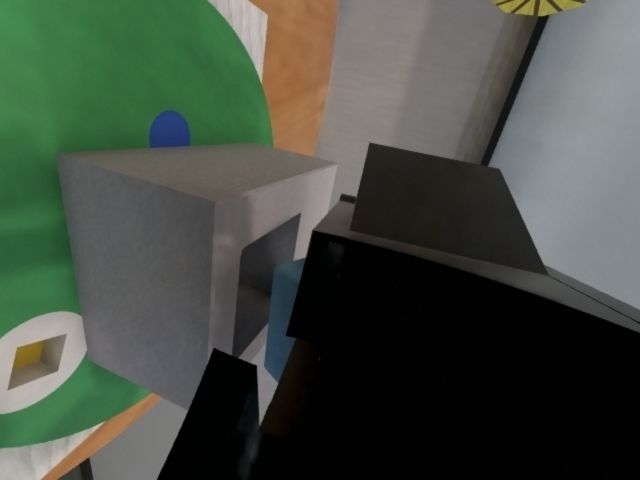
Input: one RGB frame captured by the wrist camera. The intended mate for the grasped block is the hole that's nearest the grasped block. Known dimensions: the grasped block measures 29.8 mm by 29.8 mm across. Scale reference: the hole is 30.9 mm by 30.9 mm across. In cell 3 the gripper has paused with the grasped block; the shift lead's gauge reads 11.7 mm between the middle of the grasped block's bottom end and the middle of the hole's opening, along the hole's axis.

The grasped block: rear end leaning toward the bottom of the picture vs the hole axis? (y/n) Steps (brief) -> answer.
Leading end at (313, 299)
10 mm back along its center line: (341, 321)
If it were straight, that would be at (349, 312)
The difference has a component of 10.7 px toward the bottom of the picture
At about 4.11 px/mm, that's 10.7 / 4.11 = 2.6 mm
Its rear end leans asin(2.6 / 10) = 15° that way, so its leading end points toward the top of the picture
Answer: yes
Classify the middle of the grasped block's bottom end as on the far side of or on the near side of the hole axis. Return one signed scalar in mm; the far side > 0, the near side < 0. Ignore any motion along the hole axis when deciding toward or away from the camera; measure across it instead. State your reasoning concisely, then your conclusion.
Leading end at (313, 299), hole at (269, 281)
Gap along the axis ≈ 11.7 mm
Pushed straight in, it lands at (273, 284)
Its miss has a component of 5.1 px to the far side
Scale that way ≈ 1.26 px/mm
Offset = 5.1 / 1.26 = 4.0 mm
Answer: 4.0
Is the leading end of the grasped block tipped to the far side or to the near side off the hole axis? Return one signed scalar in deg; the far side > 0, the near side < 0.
22
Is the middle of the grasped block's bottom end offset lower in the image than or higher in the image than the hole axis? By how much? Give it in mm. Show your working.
Leading end at (313, 299), hole at (269, 281)
Gap along the axis ≈ 11.7 mm
Pushed straight in, it lands at (273, 284)
Its miss has a component of 1.6 px toward the bottom of the picture
Scale that way ≈ 3.84 px/mm
Offset = 1.6 / 3.84 = 0.4 mm
Answer: 0.4 mm lower
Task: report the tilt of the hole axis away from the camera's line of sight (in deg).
70
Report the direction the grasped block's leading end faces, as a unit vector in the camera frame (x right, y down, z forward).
[-0.69, -0.41, 0.60]
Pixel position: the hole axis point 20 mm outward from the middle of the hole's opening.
(342, 308)
